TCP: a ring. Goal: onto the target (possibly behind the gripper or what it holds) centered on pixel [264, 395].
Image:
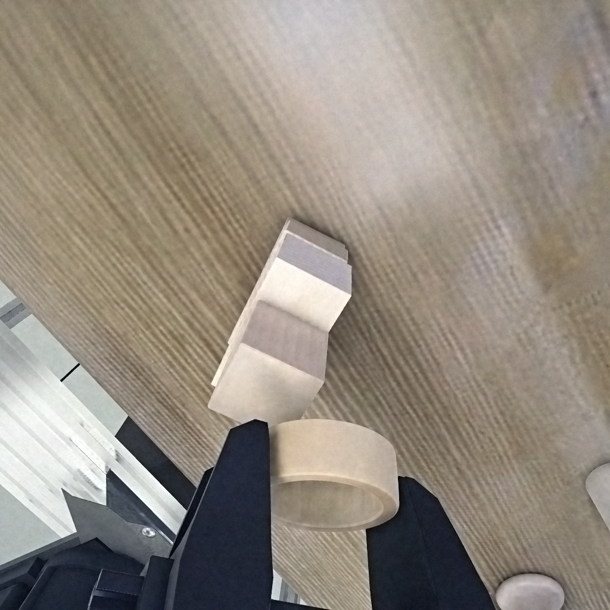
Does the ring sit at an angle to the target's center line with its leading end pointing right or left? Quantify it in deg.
4° left
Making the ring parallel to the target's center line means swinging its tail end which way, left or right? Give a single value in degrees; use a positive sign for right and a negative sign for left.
-4
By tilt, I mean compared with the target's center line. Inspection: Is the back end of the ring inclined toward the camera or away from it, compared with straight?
The back end is inclined 20° away from the camera.
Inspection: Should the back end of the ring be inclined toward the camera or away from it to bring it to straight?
The back end should be inclined 20° toward the camera.
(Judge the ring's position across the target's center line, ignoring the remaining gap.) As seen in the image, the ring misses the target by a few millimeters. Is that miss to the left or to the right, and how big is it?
To the right, 20.5 mm
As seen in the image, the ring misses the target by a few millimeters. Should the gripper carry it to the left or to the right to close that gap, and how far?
To the left, 20.5 mm
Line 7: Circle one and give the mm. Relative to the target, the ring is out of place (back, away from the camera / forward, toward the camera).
Back, away from the camera, 4.9 mm
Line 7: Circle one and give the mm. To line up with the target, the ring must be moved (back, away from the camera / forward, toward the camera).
Forward, toward the camera, 4.9 mm
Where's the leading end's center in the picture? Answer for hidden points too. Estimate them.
(322, 455)
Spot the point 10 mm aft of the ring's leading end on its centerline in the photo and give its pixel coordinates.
(321, 489)
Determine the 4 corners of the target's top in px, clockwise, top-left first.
(240, 341), (326, 382), (285, 444), (205, 408)
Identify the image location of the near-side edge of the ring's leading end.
(335, 419)
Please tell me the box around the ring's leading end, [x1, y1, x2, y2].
[251, 418, 395, 484]
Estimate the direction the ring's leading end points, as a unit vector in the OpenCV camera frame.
[0.07, -0.72, 0.69]
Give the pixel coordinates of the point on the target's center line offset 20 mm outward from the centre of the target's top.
(251, 439)
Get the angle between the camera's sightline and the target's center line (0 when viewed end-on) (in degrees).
38
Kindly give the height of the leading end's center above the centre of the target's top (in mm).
15.7
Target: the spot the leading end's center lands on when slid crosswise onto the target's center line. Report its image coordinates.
(254, 429)
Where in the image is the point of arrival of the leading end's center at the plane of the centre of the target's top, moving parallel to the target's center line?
(325, 419)
